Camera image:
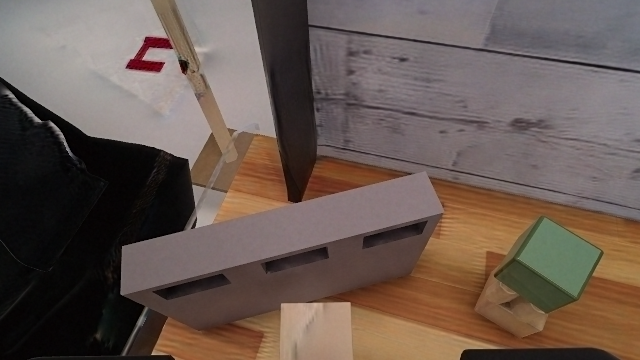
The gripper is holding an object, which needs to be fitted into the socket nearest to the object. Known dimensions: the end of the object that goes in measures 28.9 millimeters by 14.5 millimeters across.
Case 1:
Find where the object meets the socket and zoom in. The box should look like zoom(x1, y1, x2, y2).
zoom(210, 150, 410, 350)
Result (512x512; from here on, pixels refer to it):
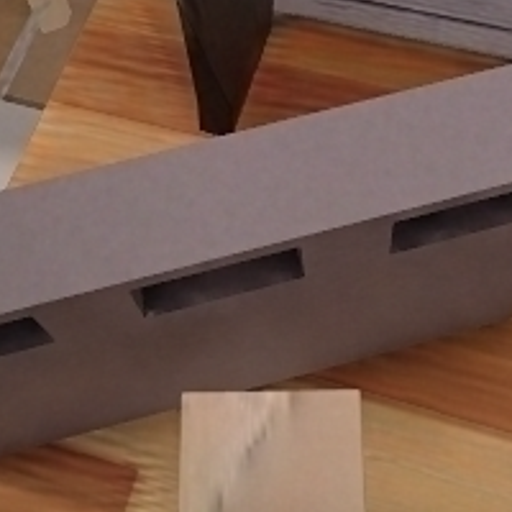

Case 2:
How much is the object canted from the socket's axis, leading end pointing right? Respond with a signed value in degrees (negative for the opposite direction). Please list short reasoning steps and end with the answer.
Leading end at [271, 396]
10 mm back along its center line: [272, 460]
If it were straight, that would be at [286, 457]
The difference has a component of 14.2 px left
At about 6.18 px/mm, that's 14.2 / 6.18 = 2.3 mm
Its back end leans asin(2.3 / 10) = 13° that way, so its leading end points right
Answer: 13

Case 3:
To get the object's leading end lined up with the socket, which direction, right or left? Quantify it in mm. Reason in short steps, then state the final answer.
Leading end at [271, 396], socket at [220, 283]
Gap along the axis ≈ 21.9 mm
Pushed straight in, it lands at [242, 274]
Its miss has a component of 23.7 px right
Scale that way ≈ 5.58 px/mm
Offset = 23.7 / 5.58 = 4.2 mm
Answer: left, 4.2 mm

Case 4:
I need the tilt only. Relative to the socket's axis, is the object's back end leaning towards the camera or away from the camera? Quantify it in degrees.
away, 4°

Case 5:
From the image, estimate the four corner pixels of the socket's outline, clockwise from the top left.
[128, 290], [301, 246], [304, 277], [145, 318]

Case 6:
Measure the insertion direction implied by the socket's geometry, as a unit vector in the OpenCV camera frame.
[-0.24, -0.83, 0.51]

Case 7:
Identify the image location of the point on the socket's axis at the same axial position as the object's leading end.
[247, 405]
